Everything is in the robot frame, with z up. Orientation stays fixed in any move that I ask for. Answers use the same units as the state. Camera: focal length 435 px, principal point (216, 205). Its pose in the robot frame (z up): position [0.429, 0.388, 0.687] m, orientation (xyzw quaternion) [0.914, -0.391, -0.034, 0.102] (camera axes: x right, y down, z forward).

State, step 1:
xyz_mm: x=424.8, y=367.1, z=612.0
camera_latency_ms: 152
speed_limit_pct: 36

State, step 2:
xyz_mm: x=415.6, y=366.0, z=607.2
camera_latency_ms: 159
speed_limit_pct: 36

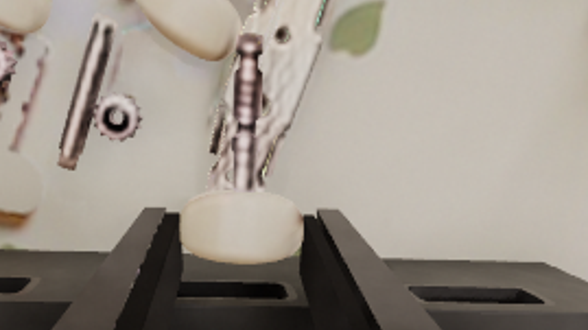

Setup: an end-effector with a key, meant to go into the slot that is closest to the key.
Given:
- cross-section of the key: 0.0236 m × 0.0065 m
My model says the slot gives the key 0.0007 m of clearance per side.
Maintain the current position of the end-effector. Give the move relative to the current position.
x=0.0, y=0.0, z=0.0
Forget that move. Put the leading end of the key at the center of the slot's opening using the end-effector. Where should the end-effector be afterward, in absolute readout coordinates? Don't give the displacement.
x=409.1, y=364.2, z=606.6
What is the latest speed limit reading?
36%
